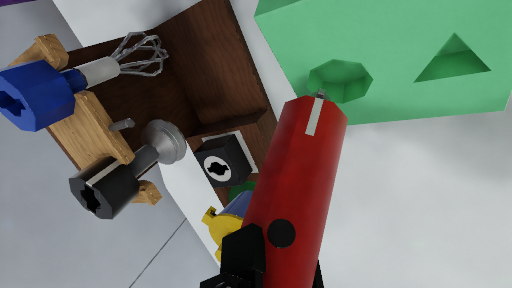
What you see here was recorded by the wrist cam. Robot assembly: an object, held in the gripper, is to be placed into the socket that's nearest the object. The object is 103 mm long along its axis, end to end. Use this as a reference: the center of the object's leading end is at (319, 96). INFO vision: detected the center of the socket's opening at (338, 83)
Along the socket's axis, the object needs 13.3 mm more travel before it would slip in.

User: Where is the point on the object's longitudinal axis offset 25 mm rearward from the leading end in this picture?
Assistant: (309, 131)

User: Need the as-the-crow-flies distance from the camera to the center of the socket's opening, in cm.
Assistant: 17.2 cm

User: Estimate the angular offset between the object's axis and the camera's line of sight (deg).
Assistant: 51°

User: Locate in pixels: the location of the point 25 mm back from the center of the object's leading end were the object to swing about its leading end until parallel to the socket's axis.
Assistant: (315, 132)

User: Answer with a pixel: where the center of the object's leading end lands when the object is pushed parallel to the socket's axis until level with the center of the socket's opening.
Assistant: (322, 79)

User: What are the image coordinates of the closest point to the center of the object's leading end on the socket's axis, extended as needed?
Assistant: (336, 100)

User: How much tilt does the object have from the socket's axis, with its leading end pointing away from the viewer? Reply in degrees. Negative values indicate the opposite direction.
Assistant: 0

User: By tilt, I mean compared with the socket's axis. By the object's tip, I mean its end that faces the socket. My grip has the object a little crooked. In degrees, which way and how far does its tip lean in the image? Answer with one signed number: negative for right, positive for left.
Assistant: -7°

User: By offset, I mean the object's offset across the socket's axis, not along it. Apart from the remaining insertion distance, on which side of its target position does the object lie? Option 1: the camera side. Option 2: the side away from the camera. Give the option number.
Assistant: 1

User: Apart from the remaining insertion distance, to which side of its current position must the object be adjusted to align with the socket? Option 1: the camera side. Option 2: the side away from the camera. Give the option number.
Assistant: 2

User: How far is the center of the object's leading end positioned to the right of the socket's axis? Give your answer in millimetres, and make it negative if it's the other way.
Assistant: -9.7

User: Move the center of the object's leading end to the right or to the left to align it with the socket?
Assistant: Right
